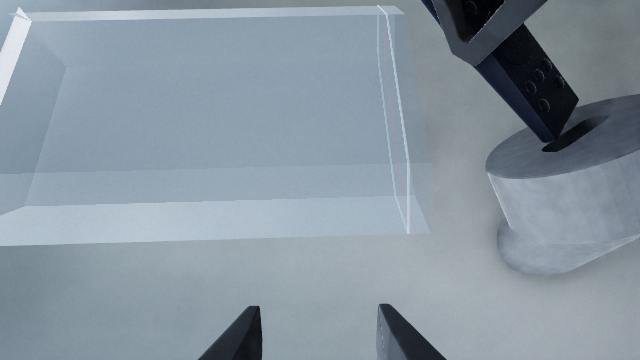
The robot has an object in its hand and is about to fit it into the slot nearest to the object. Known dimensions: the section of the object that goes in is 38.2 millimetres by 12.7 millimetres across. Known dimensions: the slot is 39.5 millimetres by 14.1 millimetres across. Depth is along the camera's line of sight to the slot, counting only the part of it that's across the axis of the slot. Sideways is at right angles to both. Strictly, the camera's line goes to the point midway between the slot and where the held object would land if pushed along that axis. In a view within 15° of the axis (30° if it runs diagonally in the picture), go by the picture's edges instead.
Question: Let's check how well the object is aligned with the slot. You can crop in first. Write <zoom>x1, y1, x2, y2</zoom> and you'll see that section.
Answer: <zoom>400, 0, 640, 240</zoom>
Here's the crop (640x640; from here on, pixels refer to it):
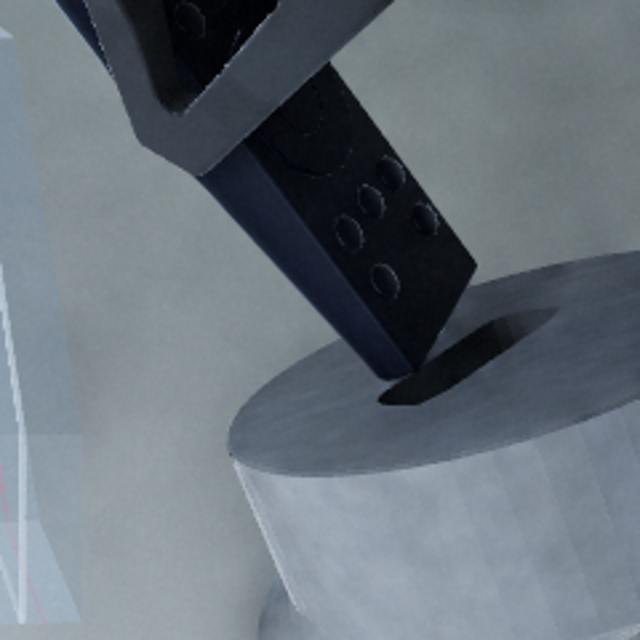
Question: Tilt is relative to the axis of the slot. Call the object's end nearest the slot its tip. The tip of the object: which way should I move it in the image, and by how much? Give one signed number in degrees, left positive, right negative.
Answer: 14°
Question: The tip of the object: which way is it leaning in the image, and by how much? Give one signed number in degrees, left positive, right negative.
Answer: -14°
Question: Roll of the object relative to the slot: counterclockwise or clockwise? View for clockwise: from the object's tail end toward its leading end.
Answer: counterclockwise
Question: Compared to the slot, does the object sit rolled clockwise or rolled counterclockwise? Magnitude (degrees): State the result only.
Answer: counterclockwise, 18°
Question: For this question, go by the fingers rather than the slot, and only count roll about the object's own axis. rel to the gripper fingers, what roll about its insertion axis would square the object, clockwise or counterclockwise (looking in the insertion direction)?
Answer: clockwise
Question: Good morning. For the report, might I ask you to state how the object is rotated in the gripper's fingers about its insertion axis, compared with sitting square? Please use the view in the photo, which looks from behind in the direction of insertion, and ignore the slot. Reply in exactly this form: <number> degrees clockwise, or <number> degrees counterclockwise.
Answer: 19 degrees counterclockwise
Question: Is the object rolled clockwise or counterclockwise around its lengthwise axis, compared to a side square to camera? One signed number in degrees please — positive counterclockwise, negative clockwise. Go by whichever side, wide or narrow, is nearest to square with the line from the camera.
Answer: -30
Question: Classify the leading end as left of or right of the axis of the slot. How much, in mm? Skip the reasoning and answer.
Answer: left, 4.0 mm
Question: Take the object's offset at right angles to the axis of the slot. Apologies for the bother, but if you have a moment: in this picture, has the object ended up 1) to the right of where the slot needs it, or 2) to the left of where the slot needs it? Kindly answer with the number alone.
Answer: 2
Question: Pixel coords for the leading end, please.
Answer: [429, 326]
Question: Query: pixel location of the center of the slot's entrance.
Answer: [466, 356]
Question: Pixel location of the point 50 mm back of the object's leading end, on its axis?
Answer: [270, 119]
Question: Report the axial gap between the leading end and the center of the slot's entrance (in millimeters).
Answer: 8.0 mm
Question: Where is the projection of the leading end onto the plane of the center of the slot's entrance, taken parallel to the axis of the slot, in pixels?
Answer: [443, 364]
